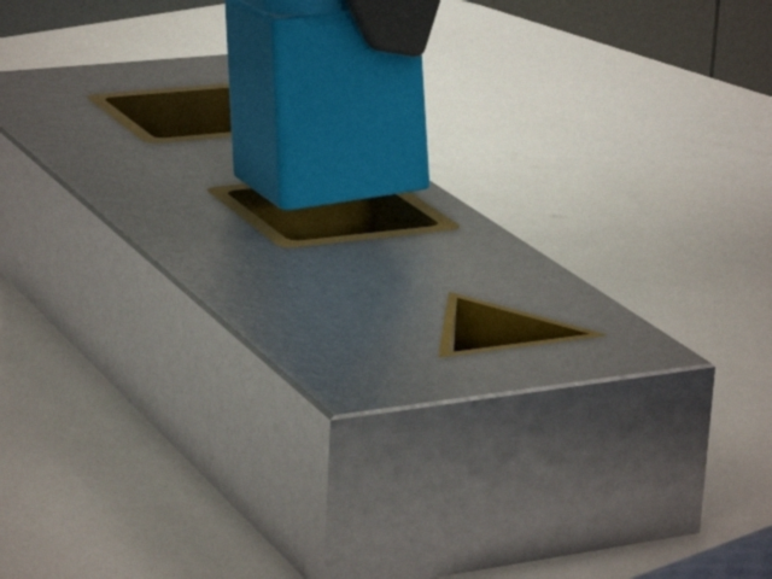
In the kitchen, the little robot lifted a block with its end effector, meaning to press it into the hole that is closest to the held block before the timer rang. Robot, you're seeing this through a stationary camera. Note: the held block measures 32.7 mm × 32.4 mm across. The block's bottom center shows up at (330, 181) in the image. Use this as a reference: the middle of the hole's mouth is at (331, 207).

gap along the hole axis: 5.7 mm
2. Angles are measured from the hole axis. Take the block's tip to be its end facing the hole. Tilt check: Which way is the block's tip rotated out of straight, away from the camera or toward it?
The tip is rotated 2° toward the camera.
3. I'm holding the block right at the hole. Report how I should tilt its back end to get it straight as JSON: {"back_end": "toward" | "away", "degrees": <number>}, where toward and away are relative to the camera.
{"back_end": "toward", "degrees": 2}
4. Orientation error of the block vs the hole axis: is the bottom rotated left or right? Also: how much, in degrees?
right, 5°
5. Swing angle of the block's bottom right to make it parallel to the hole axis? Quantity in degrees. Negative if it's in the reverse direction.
-5
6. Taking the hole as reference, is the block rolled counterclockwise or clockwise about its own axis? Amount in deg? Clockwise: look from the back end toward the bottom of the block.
clockwise, 4°
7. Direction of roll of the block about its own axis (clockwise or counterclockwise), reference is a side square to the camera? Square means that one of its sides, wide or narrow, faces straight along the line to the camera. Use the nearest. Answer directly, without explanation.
counterclockwise
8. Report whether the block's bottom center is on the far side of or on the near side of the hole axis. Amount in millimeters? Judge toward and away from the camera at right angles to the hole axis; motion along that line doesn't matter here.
0.0 mm
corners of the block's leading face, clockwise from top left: (230, 174), (374, 153), (433, 188), (283, 211)
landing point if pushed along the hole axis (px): (329, 207)
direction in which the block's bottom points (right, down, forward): [0.05, 0.95, 0.30]
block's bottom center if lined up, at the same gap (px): (332, 181)
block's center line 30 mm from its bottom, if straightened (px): (336, 40)
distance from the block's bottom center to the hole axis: 0.5 mm
